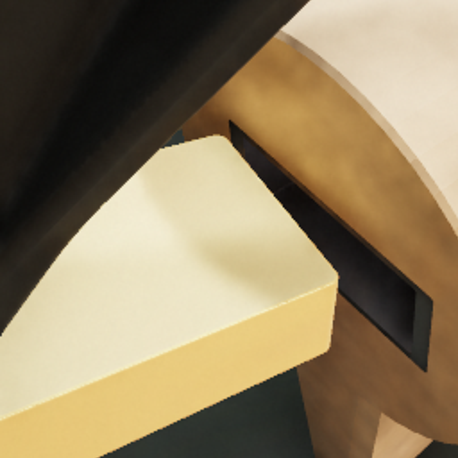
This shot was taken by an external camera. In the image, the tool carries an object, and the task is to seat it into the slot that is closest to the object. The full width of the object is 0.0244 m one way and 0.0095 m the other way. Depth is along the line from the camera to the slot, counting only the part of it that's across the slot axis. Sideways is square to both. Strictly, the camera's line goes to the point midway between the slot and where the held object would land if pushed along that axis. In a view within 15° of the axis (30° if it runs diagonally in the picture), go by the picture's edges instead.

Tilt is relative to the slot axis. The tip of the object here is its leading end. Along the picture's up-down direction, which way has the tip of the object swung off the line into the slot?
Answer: Downward
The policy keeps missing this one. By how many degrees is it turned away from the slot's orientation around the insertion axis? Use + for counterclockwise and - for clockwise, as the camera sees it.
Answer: 5.3°
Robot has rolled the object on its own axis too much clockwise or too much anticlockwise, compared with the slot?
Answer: anticlockwise
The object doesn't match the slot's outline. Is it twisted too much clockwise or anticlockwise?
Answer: anticlockwise
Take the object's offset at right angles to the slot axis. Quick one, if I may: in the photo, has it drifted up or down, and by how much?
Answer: Up, 3.7 mm
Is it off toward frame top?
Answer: Yes
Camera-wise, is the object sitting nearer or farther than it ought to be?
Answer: nearer
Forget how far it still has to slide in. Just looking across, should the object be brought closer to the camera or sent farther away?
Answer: farther away
